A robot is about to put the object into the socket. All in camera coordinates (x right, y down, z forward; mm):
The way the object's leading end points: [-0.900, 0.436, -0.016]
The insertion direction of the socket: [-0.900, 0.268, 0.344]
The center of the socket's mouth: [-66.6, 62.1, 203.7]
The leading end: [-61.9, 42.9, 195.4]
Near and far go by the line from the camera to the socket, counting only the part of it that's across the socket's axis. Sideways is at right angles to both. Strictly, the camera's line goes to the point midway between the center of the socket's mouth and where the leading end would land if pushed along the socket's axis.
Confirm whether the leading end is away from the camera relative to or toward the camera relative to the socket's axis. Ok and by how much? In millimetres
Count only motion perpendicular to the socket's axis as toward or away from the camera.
Toward, 7.5 mm

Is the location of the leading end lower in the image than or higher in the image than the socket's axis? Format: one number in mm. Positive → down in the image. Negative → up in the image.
-15.8

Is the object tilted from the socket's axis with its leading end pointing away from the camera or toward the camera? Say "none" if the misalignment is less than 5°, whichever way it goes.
Toward

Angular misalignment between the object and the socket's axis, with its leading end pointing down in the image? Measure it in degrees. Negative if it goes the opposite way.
13
